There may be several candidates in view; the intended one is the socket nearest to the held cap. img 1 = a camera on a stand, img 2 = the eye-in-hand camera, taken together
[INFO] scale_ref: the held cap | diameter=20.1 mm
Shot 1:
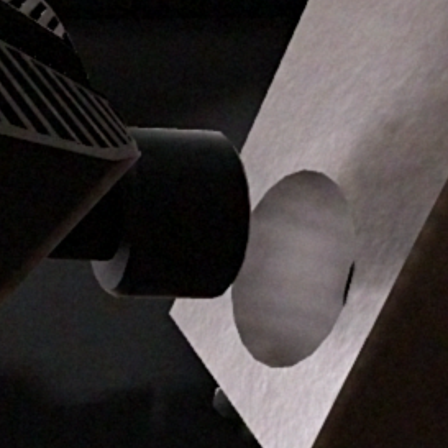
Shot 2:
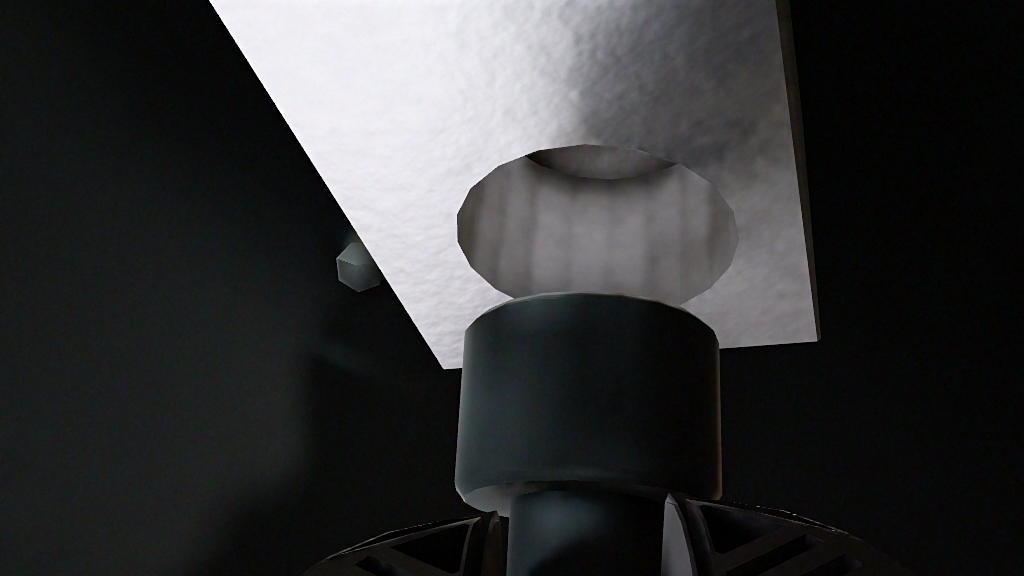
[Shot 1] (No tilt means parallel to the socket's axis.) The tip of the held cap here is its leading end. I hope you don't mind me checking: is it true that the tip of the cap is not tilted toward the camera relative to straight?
No
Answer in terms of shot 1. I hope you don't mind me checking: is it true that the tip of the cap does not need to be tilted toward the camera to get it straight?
Yes
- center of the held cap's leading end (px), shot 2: (590, 331)
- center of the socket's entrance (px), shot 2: (595, 240)
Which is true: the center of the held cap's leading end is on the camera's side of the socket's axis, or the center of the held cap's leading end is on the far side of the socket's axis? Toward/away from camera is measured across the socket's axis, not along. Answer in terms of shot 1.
camera's side
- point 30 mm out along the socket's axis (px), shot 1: (77, 212)
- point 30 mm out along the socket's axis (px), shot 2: (576, 553)
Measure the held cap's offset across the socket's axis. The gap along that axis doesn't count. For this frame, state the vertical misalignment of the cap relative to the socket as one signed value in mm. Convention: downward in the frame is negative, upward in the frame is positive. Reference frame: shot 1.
+4.2 mm
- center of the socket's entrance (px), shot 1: (288, 267)
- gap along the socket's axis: 13.2 mm
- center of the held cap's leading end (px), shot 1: (218, 214)
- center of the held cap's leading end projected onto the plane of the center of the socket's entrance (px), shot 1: (309, 238)
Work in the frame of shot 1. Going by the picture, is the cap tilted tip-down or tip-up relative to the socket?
tip-up
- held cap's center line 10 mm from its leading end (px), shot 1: (140, 211)
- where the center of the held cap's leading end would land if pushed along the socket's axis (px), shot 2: (598, 205)
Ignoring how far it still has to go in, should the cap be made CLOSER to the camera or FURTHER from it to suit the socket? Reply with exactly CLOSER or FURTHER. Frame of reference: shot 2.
FURTHER
